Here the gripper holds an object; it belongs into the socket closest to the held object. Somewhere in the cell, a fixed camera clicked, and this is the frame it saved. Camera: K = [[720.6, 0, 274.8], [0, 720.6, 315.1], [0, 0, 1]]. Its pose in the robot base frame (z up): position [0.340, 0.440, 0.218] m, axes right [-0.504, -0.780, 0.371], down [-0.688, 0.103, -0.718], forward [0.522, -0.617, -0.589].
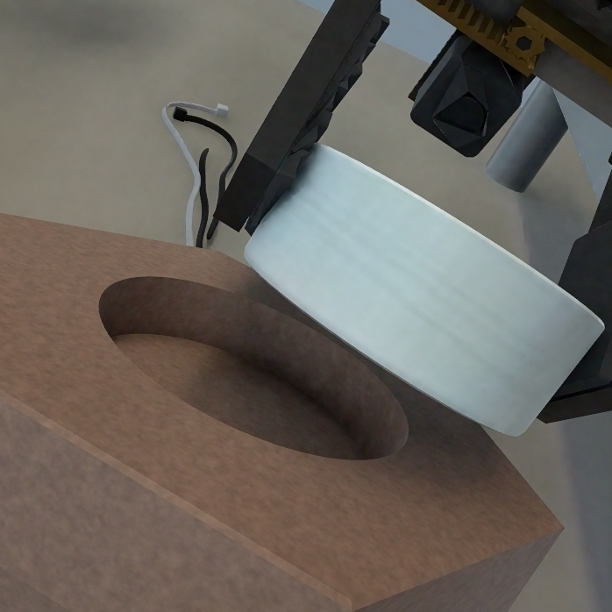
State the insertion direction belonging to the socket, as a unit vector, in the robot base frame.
[-0.23, 0.22, -0.95]
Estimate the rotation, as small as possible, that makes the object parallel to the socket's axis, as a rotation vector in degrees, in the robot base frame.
[-11, 0, 3]
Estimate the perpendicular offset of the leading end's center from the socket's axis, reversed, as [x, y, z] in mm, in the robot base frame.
[16.1, 13.9, -0.7]
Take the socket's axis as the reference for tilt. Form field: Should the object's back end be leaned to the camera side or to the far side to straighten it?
The back end should be leaned 9° to the camera side.
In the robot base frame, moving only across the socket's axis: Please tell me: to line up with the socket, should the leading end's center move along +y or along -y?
+y
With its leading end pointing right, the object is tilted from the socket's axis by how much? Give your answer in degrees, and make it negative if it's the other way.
-7
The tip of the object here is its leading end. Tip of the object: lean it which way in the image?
Right
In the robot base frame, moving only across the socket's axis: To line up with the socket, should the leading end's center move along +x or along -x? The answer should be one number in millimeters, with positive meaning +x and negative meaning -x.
16.1
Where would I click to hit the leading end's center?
(377, 341)
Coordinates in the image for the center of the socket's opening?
(259, 355)
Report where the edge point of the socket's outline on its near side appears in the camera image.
(213, 417)
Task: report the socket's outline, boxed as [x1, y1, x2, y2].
[98, 276, 407, 459]
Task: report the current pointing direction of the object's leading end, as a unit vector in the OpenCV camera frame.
[-0.53, 0.83, 0.16]
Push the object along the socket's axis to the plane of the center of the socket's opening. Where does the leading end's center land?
(347, 398)
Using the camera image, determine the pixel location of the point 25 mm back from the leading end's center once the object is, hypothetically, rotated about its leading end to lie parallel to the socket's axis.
(433, 235)
